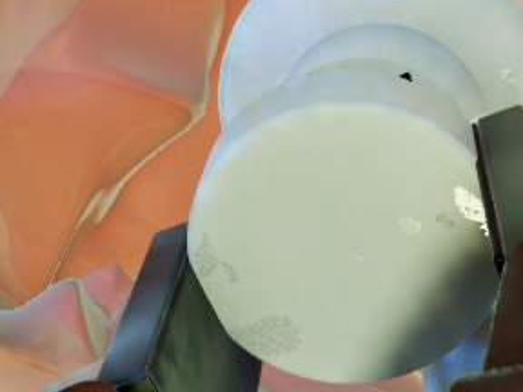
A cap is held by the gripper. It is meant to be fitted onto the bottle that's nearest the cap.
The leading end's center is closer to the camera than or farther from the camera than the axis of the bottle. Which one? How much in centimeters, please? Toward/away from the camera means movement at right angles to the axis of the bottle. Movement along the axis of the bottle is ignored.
farther, 0.2 cm
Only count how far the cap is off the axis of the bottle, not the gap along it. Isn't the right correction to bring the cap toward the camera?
Yes
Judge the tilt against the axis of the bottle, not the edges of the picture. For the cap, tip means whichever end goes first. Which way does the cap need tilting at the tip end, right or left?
Right
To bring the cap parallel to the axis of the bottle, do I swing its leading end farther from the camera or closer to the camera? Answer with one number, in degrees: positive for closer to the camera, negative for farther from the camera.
0
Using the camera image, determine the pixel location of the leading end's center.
x=351, y=212
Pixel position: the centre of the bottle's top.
x=368, y=164
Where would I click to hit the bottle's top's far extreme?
x=335, y=255
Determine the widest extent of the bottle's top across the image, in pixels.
220 px
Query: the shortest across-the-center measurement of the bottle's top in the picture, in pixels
201 px
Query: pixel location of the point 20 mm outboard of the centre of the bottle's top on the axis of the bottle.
x=347, y=222
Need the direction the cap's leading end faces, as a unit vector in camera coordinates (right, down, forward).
[-0.02, -0.45, 0.89]
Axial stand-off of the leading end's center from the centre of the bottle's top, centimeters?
1.4 cm
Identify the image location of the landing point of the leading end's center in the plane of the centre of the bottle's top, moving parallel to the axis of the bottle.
x=365, y=173
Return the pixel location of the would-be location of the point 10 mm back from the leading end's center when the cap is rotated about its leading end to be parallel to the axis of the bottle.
x=339, y=245
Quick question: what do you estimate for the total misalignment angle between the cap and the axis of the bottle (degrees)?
7°
